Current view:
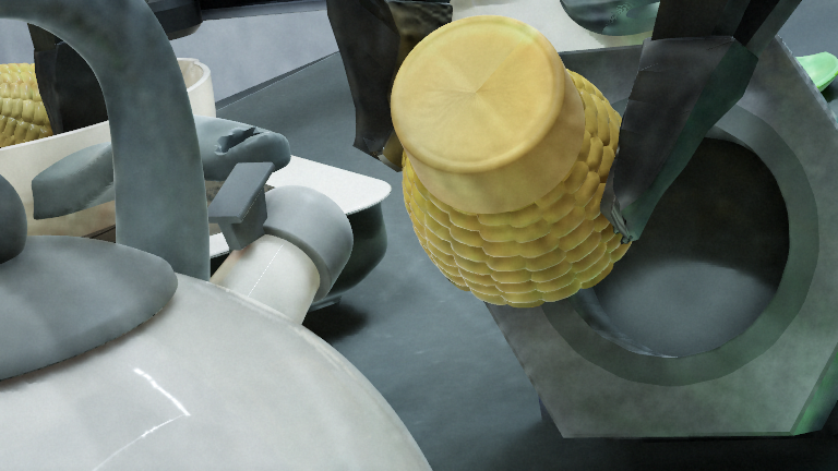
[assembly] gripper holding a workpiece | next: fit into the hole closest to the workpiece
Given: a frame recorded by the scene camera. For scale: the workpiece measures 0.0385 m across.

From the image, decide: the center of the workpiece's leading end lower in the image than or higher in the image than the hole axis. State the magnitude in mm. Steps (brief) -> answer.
Leading end at (531, 201), hole at (667, 237)
Gap along the axis ≈ 23.5 mm
Pushed straight in, it lands at (568, 214)
Its miss has a component of 25.7 px up in the image
Scale that way ≈ 5.63 px/mm
Offset = 25.7 / 5.63 = 4.6 mm
So: higher, 4.6 mm
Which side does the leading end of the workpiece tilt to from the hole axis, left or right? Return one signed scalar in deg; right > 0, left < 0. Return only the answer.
-4
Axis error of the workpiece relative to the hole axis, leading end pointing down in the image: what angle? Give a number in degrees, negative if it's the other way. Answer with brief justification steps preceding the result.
Leading end at (531, 201)
30 mm back along its center line: (490, 120)
If it were straight, that would be at (474, 180)
The difference has a component of 61.4 px up in the image
At about 6.64 px/mm, that's 61.4 / 6.64 = 9.2 mm
Its rear end leans asin(9.2 / 30) = 18° that way, so its leading end points down in the image
So: 18
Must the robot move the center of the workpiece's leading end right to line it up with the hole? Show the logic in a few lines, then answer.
Leading end at (531, 201), hole at (667, 237)
Gap along the axis ≈ 23.5 mm
Pushed straight in, it lands at (568, 214)
Its miss has a component of 98.7 px left
Scale that way ≈ 5.55 px/mm
Offset = 98.7 / 5.55 = 17.8 mm
So: yes
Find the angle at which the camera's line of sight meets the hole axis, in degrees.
13°
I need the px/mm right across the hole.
5.7
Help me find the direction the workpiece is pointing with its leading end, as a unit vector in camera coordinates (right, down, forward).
[0.26, 0.39, 0.88]
